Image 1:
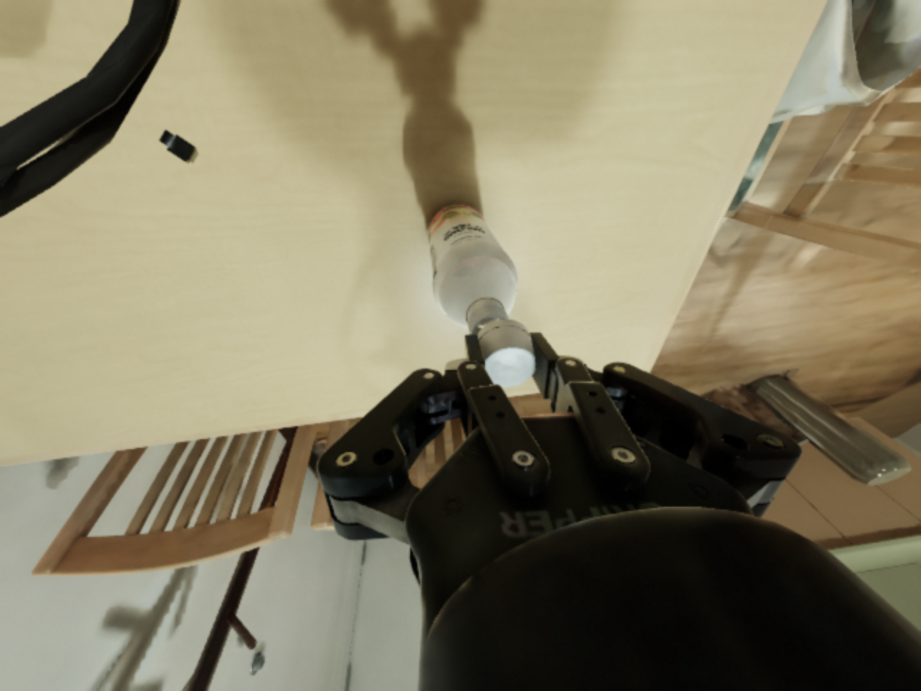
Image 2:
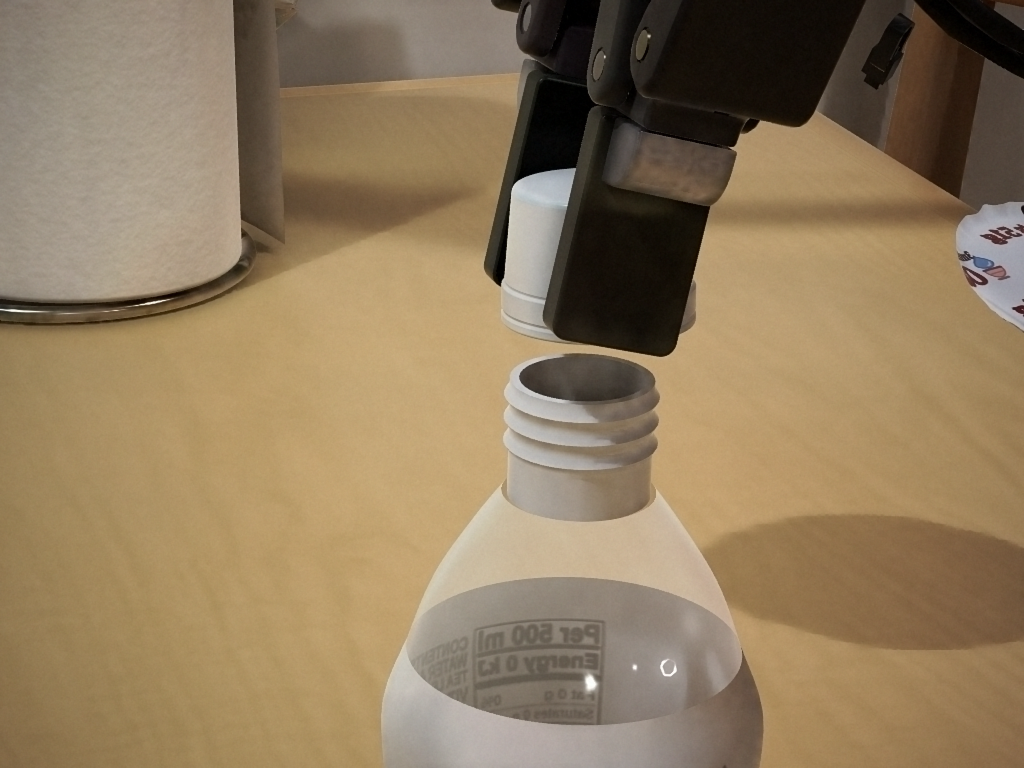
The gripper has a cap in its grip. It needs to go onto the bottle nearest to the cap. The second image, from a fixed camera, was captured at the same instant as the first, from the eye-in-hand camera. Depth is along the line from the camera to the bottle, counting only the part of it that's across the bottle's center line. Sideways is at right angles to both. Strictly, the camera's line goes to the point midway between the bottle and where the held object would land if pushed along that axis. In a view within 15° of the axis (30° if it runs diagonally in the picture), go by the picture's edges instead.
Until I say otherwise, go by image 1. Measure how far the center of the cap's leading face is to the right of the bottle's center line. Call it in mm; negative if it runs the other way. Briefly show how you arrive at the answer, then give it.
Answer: Leading end at (502,342), bottle at (491,332)
Gap along the axis ≈ 11.8 mm
Pushed straight on, it lands at (497,330)
Its miss has a component of 6.6 px to the right
Scale that way ≈ 1.61 px/mm
Offset = 6.6 / 1.61 = 4.1 mm
Final answer: 4.1
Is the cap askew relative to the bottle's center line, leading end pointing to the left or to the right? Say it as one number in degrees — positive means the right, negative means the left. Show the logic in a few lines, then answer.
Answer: Leading end at (502,342)
20 mm back along its center line: (508,364)
If it were straight, that would be at (510,364)
The difference has a component of 2.7 px to the left
At about 1.88 px/mm, that's 2.7 / 1.88 = 1.4 mm
Its back end leans asin(1.4 / 20) = 4° that way, so its leading end points to the right
Final answer: 4
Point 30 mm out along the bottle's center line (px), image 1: (502,364)
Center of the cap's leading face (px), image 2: (598,320)
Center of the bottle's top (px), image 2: (582,378)
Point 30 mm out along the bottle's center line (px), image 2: (587,210)
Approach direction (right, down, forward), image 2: [-0.02, 0.94, 0.35]
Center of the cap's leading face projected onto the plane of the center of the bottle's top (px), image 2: (596,385)
